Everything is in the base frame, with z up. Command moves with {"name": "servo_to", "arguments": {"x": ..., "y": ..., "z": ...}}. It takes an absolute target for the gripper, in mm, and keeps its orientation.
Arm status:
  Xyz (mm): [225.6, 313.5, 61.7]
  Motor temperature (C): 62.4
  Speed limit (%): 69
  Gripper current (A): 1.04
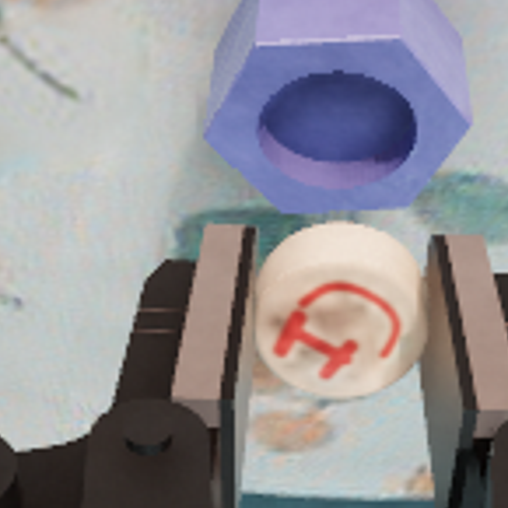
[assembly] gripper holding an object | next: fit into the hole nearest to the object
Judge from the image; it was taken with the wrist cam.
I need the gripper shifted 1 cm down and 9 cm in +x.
{"name": "servo_to", "arguments": {"x": 315.6, "y": 313.5, "z": 51.7}}
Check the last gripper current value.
1.04 A
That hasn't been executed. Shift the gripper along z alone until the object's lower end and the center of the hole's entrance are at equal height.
{"name": "servo_to", "arguments": {"x": 225.6, "y": 313.5, "z": 29.9}}
